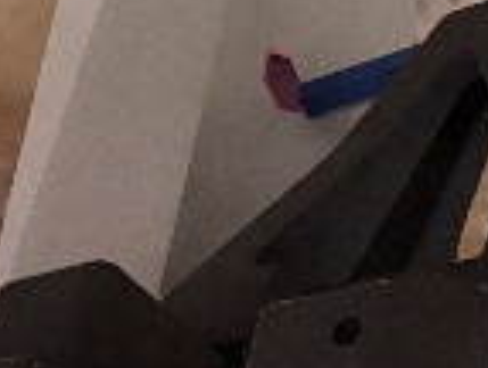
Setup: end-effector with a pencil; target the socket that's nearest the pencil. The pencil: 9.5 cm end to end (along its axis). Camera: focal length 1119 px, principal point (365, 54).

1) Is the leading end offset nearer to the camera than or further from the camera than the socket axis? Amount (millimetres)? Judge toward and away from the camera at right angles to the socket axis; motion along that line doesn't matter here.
Further, 3.0 mm
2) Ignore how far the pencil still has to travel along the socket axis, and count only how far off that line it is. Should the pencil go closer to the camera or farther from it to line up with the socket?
Closer
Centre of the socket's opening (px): (284, 83)
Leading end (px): (309, 101)
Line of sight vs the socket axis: 58.7°
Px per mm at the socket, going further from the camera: 3.0
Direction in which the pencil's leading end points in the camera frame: [-0.84, 0.28, 0.46]
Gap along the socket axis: 1.8 mm
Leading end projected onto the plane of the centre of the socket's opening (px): (300, 104)
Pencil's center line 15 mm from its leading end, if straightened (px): (381, 78)
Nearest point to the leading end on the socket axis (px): (293, 80)
